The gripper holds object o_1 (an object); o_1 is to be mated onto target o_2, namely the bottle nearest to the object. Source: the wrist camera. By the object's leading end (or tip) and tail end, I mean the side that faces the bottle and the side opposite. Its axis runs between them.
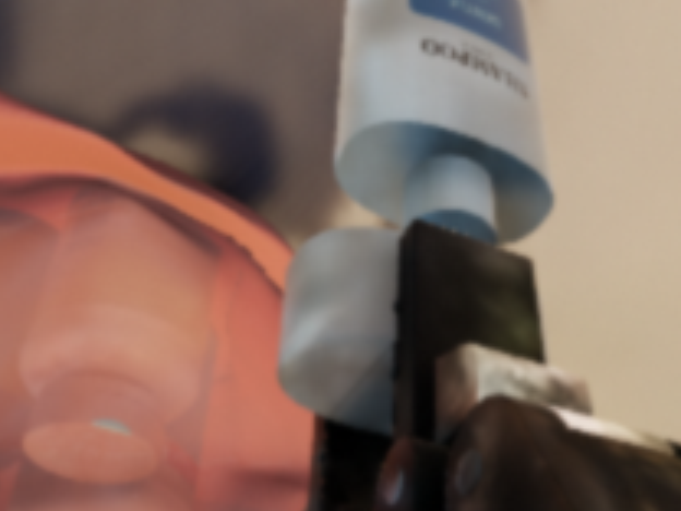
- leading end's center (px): (417,295)
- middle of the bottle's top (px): (448,242)
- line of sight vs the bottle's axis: 48 deg
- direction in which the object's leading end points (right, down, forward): [-0.02, -0.79, 0.61]
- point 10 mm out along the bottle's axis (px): (450,284)
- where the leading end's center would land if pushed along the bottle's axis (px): (416,221)

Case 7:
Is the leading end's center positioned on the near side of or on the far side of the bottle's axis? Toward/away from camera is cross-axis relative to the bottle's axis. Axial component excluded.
near side

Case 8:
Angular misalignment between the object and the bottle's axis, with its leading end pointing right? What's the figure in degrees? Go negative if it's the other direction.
0
